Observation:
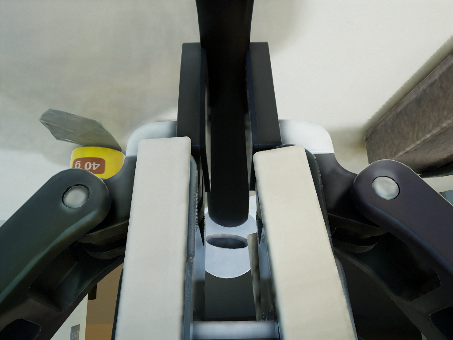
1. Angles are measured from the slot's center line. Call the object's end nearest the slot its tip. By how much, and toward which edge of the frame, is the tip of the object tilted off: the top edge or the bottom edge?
20° toward the bottom edge

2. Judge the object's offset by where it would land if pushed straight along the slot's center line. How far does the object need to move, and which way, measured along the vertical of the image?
6.5 mm toward the bottom
